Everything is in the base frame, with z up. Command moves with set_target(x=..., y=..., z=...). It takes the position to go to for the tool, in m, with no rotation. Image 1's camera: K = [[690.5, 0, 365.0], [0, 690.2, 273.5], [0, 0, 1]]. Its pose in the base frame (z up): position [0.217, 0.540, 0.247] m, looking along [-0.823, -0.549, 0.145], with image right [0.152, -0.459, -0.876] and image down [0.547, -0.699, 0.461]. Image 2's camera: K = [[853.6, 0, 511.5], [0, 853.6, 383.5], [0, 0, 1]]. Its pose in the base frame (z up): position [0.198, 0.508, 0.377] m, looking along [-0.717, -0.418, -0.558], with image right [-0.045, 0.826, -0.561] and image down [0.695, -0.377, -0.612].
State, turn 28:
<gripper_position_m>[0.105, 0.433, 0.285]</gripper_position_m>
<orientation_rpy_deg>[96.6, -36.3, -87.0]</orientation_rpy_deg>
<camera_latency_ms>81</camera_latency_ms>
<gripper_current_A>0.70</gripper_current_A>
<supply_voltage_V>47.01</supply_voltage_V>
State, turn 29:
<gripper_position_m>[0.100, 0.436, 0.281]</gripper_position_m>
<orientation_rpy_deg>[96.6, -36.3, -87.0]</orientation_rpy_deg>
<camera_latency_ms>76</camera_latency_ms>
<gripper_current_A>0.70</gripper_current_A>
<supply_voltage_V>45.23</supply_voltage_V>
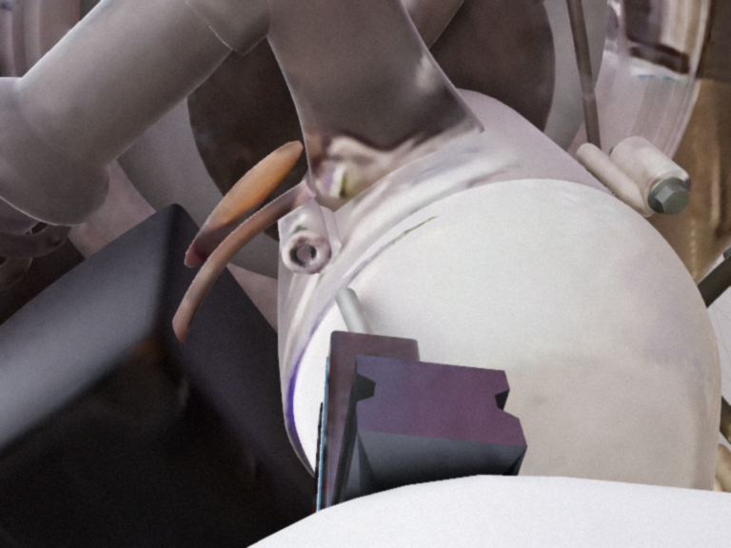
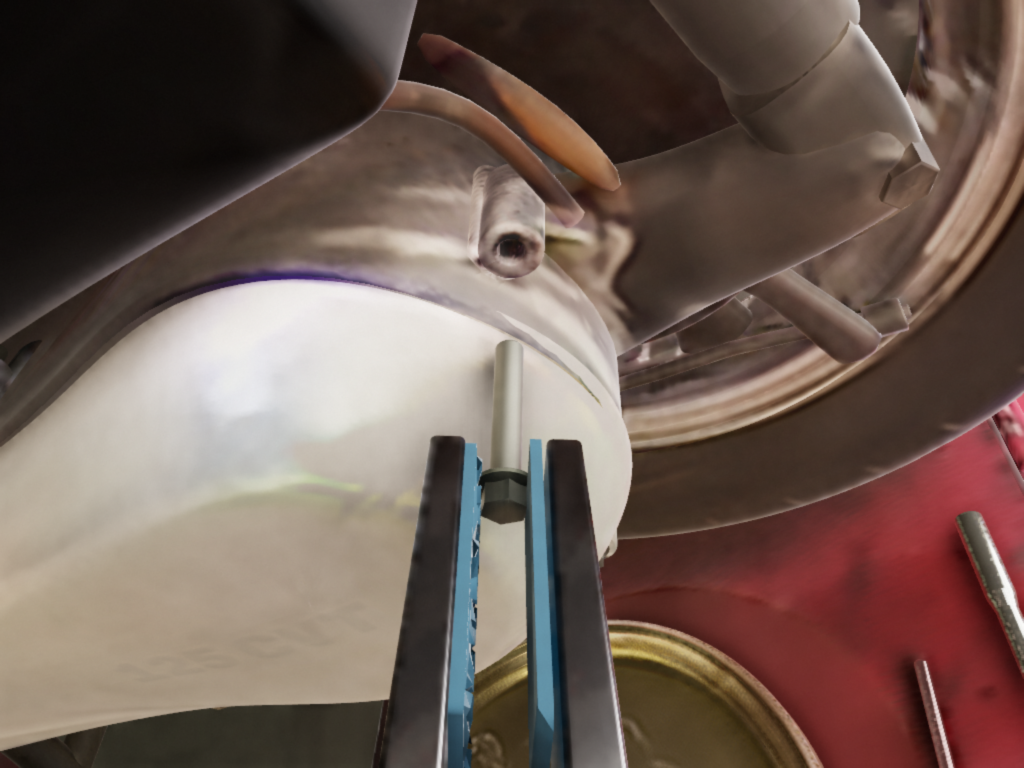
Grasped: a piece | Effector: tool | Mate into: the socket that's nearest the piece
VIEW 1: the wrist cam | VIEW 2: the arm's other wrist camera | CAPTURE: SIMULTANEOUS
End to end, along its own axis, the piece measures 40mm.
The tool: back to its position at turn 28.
set_target(x=0.105, y=0.433, z=0.285)
